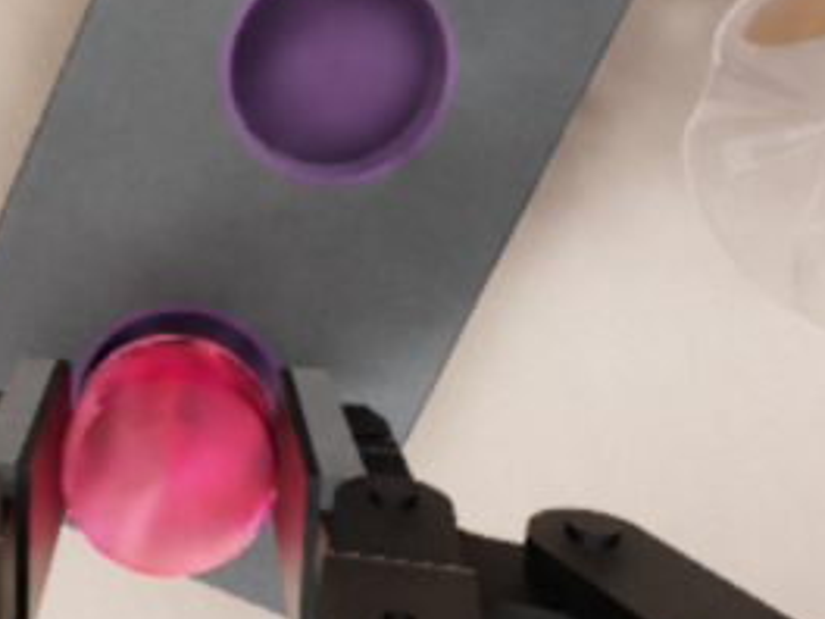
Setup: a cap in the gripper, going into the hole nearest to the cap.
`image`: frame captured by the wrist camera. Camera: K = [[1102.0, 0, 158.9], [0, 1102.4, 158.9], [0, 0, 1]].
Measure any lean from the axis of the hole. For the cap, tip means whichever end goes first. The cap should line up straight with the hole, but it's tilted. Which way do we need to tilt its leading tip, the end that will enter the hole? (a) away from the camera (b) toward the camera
b

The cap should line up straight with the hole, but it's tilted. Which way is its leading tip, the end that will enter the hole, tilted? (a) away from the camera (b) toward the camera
a

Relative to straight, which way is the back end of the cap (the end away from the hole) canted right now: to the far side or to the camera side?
Camera side

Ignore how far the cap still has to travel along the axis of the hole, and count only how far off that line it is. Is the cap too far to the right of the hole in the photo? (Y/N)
N

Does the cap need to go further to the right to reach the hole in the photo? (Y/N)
Y

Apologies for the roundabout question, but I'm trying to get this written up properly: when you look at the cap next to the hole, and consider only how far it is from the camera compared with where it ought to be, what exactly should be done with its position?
Move it farther from the camera
